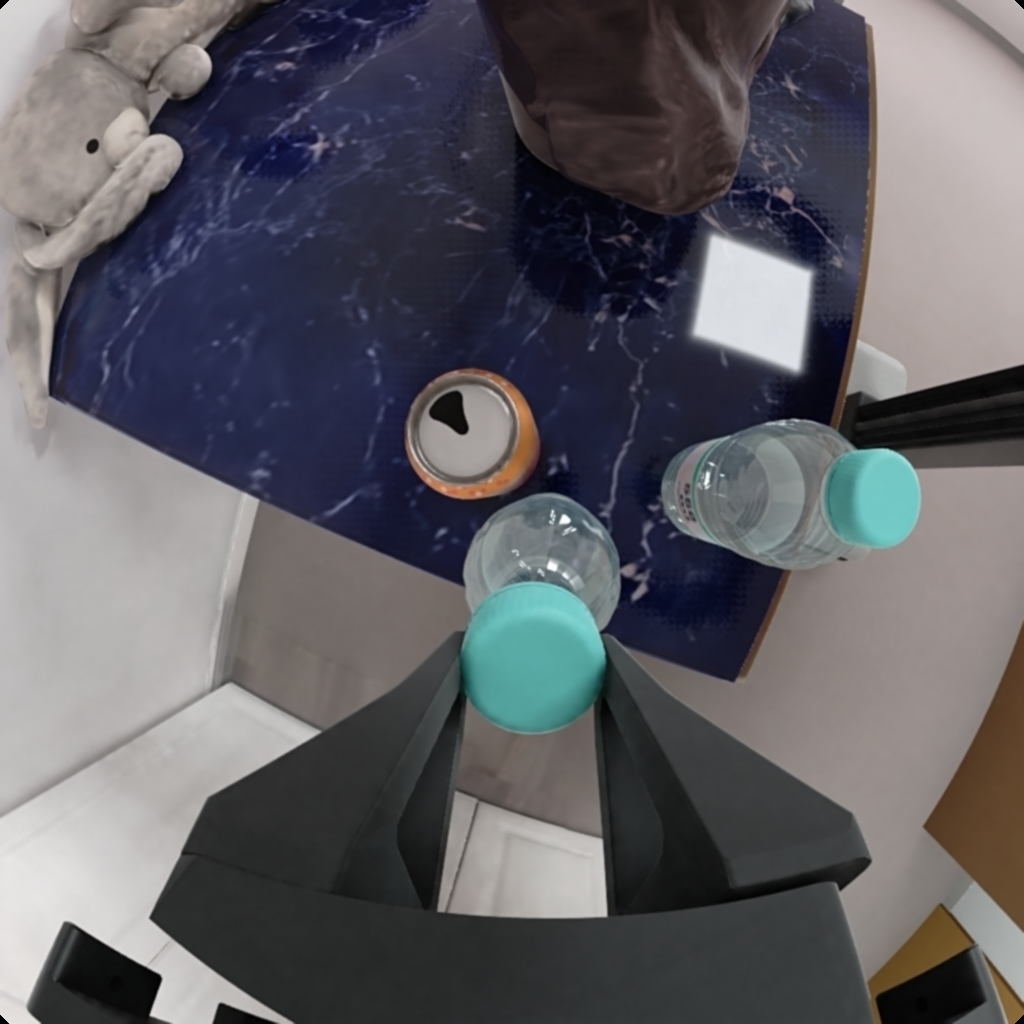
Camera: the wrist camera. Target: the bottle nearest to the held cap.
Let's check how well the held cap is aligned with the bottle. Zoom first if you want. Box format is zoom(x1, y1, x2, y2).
zoom(400, 490, 690, 780)
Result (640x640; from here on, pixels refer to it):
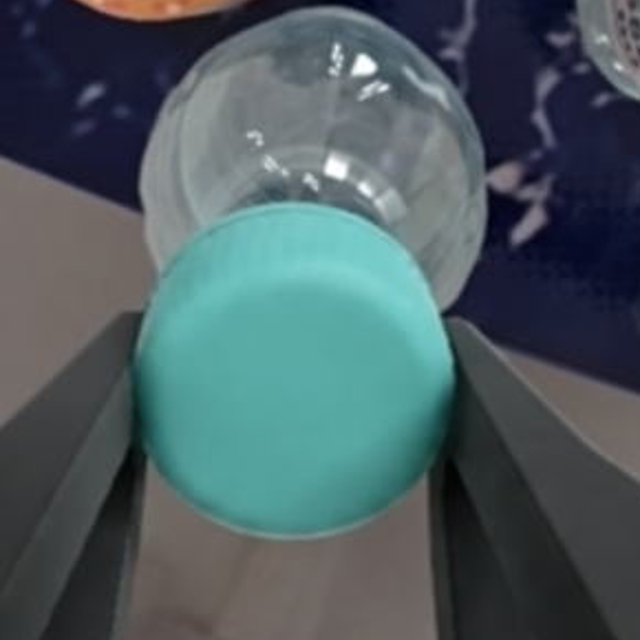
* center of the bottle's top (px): [302, 260]
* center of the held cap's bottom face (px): [290, 343]
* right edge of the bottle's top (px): [419, 261]

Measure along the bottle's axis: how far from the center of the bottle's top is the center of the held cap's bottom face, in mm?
Unclear from nearly end-on: about 28 to 44 mm. A side view would help.
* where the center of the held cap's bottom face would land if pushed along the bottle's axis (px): [304, 260]
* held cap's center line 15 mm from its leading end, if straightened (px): [282, 393]

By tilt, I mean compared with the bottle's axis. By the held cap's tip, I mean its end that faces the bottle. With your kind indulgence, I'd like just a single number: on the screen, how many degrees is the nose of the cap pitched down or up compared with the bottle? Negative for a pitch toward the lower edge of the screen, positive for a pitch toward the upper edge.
+4°

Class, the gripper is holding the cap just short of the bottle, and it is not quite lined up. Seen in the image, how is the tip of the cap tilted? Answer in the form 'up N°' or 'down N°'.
up 4°

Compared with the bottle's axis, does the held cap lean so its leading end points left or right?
left

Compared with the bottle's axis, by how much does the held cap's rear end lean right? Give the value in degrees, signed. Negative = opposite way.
4
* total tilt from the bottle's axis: 5°
